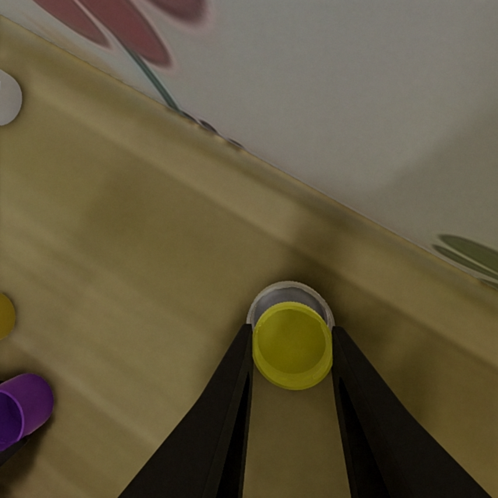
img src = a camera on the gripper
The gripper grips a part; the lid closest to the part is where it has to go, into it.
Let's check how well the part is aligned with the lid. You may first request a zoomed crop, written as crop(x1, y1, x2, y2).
crop(180, 240, 360, 420)
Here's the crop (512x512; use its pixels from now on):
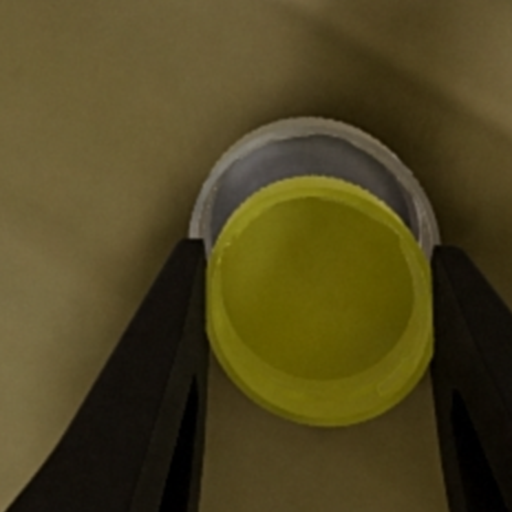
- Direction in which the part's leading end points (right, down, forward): [0.14, 0.06, 0.99]
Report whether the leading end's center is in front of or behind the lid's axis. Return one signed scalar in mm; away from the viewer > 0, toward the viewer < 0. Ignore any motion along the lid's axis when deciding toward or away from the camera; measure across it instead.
0
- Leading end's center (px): (315, 278)
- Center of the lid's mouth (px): (311, 250)
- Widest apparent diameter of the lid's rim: 241 px
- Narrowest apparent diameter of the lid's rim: 231 px
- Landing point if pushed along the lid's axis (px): (311, 252)
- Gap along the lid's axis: 11 mm
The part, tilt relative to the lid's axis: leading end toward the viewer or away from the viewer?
Away
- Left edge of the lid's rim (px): (195, 261)
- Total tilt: 4°
